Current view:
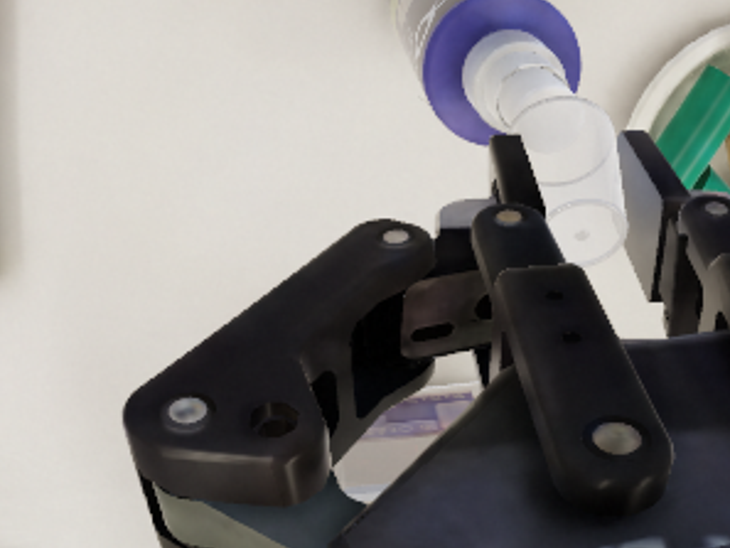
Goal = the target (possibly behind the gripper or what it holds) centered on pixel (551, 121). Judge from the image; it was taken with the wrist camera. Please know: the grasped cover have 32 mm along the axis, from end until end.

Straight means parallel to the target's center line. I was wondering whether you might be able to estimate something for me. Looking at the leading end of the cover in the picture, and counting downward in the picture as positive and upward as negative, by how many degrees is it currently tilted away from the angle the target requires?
-18°
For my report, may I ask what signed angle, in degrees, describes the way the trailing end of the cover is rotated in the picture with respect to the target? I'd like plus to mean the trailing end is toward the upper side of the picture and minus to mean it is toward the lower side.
-18°
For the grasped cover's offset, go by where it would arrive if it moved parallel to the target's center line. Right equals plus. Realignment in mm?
1.7 mm
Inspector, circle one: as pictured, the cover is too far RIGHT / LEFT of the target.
Left
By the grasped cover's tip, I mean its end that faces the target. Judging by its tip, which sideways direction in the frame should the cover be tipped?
Left
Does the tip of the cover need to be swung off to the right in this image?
No.
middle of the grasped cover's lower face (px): (559, 141)
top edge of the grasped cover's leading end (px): (565, 94)
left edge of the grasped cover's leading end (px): (503, 140)
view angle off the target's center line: 24°
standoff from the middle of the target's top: 13.1 mm
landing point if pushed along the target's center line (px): (544, 124)
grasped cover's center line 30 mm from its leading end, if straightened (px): (602, 191)
